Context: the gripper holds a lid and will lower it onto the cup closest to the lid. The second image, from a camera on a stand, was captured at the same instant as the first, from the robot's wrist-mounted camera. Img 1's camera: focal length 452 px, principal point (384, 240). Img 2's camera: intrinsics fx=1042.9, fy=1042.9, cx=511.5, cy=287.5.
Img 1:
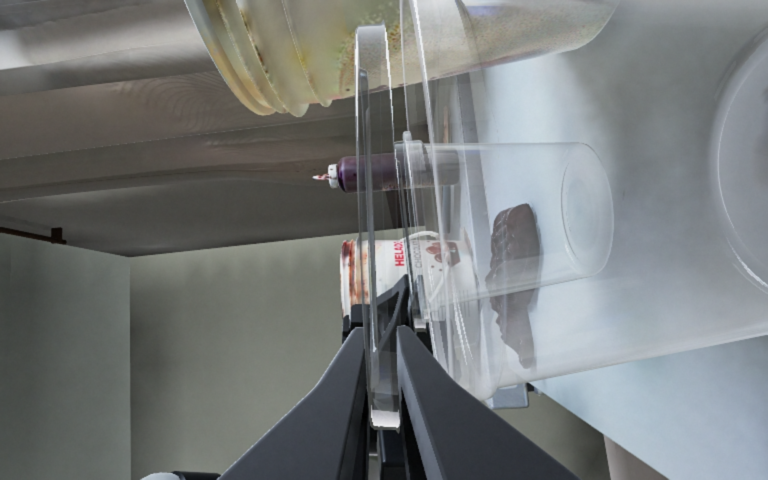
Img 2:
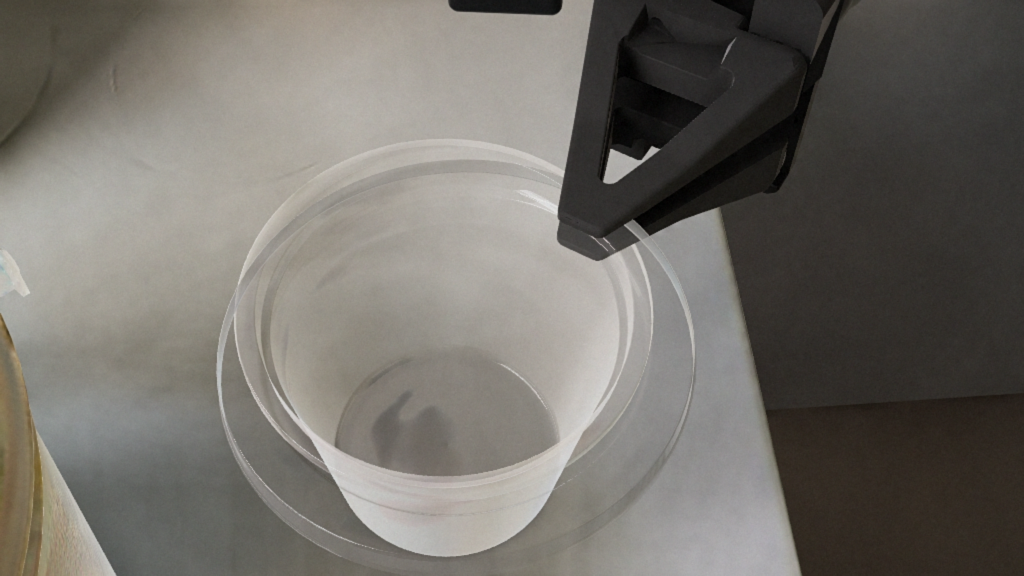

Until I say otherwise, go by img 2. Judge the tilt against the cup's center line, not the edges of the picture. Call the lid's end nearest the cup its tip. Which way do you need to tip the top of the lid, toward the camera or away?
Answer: toward
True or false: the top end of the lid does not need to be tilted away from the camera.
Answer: True
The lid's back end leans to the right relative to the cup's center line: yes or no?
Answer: No
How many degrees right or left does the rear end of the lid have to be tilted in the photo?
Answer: 4° right.
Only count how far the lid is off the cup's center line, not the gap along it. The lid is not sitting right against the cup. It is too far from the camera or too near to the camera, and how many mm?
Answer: Too near to the camera, by 22.4 mm.
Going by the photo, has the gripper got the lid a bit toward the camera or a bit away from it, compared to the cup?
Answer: A bit toward the camera, 22.4 mm.
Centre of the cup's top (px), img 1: (421, 205)
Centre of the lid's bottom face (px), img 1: (388, 228)
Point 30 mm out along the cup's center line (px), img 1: (317, 216)
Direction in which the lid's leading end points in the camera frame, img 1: [1.00, -0.04, 0.02]
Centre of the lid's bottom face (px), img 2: (457, 347)
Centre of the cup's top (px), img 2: (446, 297)
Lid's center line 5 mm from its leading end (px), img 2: (456, 337)
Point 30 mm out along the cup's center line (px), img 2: (445, 237)
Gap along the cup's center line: 1.09 cm
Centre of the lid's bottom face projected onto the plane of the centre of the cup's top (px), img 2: (457, 366)
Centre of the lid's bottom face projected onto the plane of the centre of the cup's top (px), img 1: (420, 225)
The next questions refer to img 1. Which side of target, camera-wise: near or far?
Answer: Far.
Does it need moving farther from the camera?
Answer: No.
